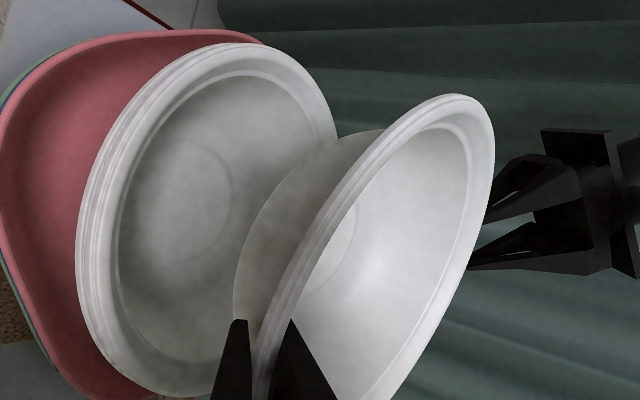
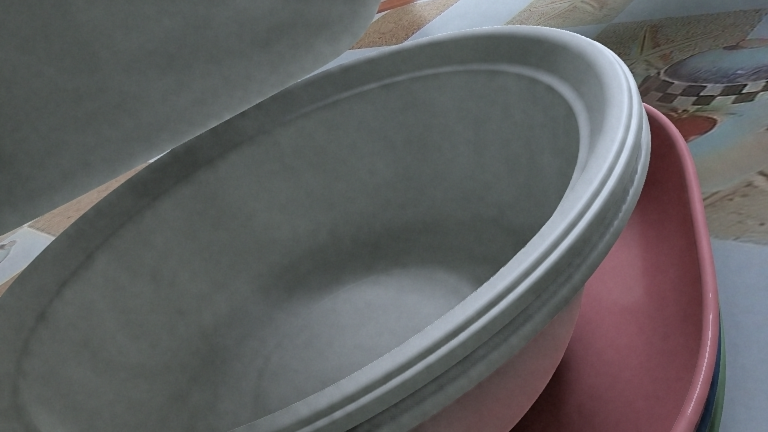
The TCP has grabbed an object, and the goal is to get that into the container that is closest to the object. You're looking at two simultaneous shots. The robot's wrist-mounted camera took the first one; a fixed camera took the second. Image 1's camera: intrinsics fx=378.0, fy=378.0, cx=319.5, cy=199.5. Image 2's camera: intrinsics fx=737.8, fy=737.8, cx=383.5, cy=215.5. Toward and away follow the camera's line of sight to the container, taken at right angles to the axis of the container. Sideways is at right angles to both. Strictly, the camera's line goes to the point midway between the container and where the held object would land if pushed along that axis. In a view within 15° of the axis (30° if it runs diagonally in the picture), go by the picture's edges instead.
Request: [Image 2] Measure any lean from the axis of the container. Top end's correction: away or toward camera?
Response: toward

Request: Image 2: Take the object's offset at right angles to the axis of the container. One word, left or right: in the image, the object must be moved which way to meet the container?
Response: right

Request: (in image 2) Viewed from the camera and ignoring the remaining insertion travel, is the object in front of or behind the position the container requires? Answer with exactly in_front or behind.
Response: in_front

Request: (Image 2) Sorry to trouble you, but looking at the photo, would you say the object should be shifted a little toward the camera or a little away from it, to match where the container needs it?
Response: away
